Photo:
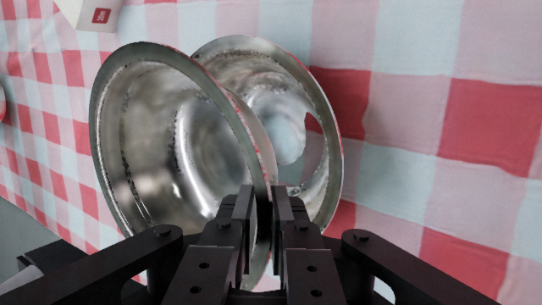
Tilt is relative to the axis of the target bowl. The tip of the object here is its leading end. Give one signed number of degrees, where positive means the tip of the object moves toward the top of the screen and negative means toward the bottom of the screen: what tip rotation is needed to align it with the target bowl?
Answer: -3
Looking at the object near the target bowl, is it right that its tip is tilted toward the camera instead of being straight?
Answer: Yes
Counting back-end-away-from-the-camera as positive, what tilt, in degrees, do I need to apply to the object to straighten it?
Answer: -2 degrees
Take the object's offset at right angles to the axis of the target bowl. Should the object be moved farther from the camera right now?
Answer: No
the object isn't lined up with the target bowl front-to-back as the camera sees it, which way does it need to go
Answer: forward, toward the camera
